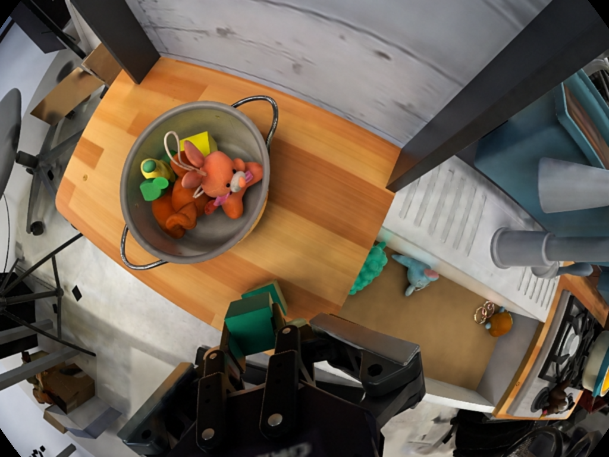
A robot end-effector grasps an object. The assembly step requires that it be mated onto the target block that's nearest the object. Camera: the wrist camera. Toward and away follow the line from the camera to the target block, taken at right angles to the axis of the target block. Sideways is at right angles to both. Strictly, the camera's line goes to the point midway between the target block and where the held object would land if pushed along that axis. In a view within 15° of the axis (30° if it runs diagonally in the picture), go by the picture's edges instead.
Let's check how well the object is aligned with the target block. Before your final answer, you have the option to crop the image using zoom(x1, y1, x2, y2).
zoom(200, 240, 310, 350)
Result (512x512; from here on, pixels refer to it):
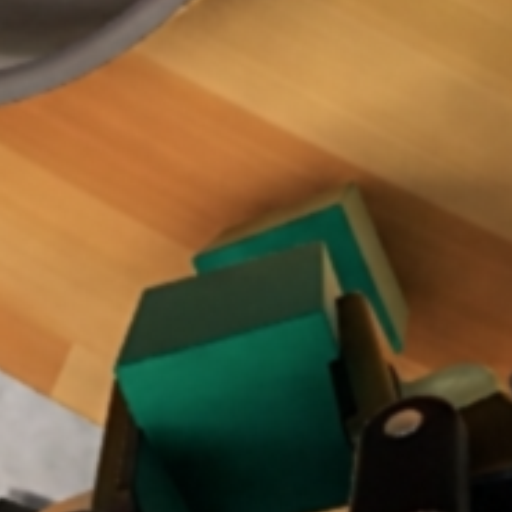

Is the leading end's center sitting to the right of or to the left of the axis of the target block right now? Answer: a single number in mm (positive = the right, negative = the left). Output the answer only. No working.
-1.5

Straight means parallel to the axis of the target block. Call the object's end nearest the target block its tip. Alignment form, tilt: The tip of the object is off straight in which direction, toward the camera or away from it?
The tip is off straight by 4° toward the camera.

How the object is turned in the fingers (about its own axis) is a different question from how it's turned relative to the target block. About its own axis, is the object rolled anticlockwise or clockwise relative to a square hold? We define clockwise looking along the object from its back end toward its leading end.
clockwise

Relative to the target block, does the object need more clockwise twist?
No.
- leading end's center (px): (262, 347)
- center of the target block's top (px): (296, 307)
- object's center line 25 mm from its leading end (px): (255, 421)
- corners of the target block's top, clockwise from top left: (189, 258), (341, 203), (403, 354), (253, 405)
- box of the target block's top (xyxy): [189, 203, 403, 405]
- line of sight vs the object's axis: 24°
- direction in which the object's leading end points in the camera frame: [-0.14, -0.08, 0.99]
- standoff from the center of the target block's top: 27.1 mm
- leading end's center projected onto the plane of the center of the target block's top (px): (287, 305)
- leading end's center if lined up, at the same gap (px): (272, 349)
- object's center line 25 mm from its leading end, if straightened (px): (232, 397)
